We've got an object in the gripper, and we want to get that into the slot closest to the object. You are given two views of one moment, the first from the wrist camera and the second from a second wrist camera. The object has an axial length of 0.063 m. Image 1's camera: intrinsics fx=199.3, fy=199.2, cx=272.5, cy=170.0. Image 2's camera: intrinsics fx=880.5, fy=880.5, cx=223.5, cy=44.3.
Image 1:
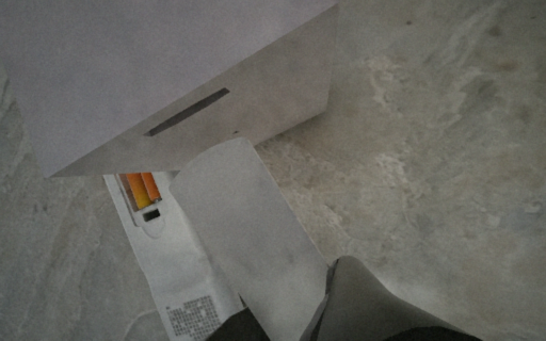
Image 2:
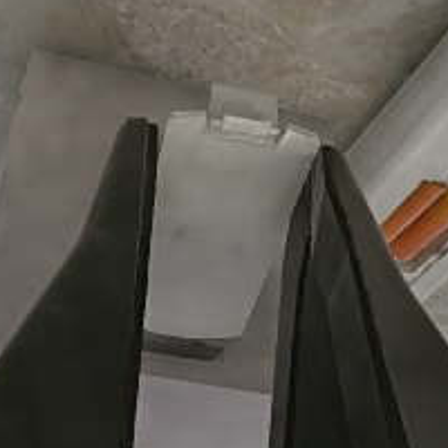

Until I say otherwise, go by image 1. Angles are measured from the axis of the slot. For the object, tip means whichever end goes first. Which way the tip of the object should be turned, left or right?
It should be turned to the right.
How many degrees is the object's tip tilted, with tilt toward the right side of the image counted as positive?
-10.9°
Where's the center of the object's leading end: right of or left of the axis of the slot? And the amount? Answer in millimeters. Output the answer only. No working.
Left, 0.4 mm
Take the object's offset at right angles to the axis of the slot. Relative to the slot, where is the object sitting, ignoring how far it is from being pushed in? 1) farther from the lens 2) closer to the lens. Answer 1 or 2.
2
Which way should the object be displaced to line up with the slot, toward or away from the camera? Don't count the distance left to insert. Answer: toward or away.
away
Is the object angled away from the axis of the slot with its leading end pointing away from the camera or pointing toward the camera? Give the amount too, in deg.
Toward, 3.7 degrees
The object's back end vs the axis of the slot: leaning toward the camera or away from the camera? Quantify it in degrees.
Away, 3.7 degrees
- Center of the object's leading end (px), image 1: [199, 154]
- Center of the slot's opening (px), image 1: [185, 114]
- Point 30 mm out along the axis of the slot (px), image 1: [229, 222]
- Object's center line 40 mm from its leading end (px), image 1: [286, 285]
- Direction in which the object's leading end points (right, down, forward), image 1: [-0.54, -0.84, -0.06]
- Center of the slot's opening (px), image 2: [165, 345]
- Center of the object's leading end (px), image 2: [179, 331]
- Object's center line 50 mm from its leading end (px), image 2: [231, 169]
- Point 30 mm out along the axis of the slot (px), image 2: [210, 287]
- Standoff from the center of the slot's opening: 11.8 mm
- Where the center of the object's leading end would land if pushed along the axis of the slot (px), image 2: [163, 352]
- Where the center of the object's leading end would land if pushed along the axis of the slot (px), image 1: [182, 111]
